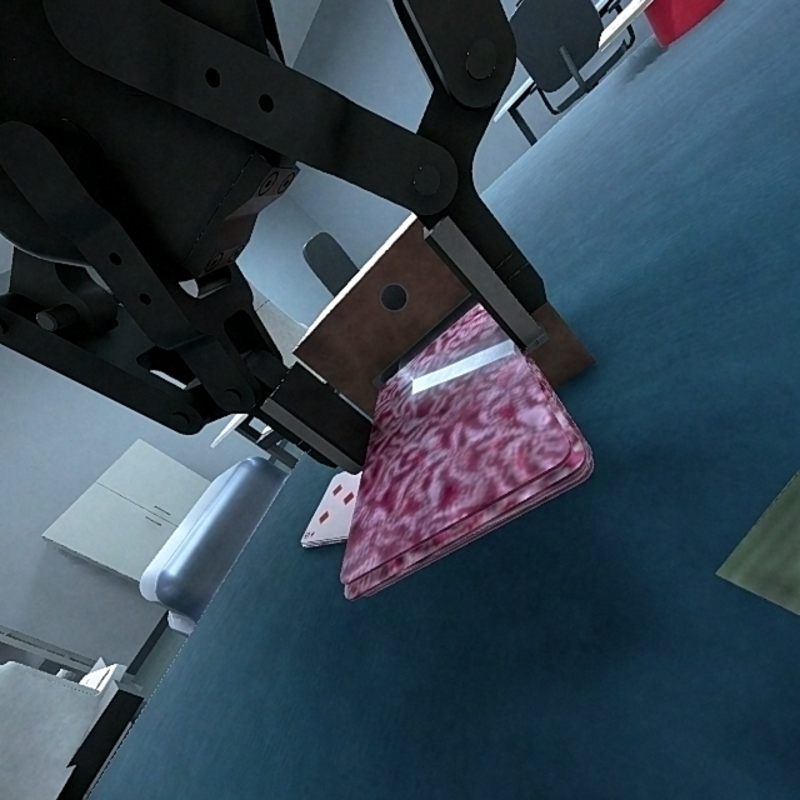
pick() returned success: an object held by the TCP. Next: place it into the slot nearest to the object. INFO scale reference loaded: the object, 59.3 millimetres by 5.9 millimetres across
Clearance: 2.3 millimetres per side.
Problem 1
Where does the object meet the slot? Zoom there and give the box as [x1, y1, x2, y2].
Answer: [200, 220, 630, 650]
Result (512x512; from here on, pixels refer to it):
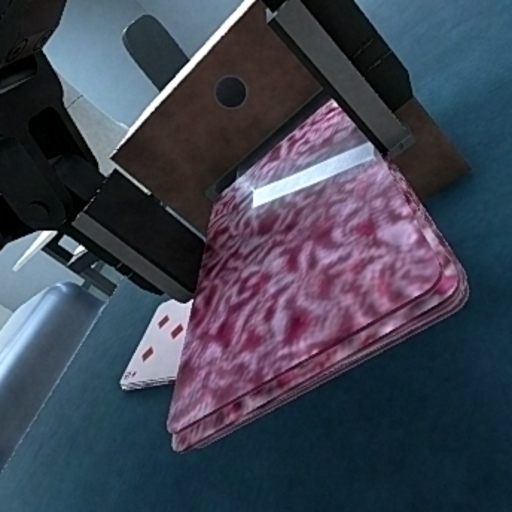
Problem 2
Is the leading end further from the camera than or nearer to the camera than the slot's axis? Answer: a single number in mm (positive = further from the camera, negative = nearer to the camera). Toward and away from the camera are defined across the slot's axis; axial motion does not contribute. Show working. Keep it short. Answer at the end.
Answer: Leading end at (279, 154), slot at (281, 144)
Gap along the axis ≈ 15.0 mm
Pushed straight in, it lands at (278, 137)
Its miss has a component of 6.9 px nearer to the camera
Scale that way ≈ 2.59 px/mm
Offset = 6.9 / 2.59 = 2.7 mm
Final answer: -2.7
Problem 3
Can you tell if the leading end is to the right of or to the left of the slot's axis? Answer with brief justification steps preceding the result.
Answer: Leading end at (279, 154), slot at (281, 144)
Gap along the axis ≈ 15.0 mm
Pushed straight in, it lands at (278, 137)
Its miss has a component of 2.8 px to the left
Scale that way ≈ 2.78 px/mm
Offset = 2.8 / 2.78 = 1.0 mm
Final answer: Left
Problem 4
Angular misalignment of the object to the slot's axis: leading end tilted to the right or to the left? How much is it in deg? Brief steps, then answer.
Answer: Leading end at (279, 154)
50 mm back along its center line: (286, 242)
If it were straight, that would be at (284, 243)
The difference has a component of 2.5 px to the right
At about 4.36 px/mm, that's 2.5 / 4.36 = 0.6 mm
Its rear end leans asin(0.6 / 50) = 1° that way, so its leading end points to the left
Final answer: 1° left
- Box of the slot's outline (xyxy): [214, 76, 357, 199]
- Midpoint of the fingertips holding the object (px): (275, 205)
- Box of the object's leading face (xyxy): [215, 89, 353, 209]
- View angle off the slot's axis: 23°
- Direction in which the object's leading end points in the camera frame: [0.05, -0.52, 0.85]
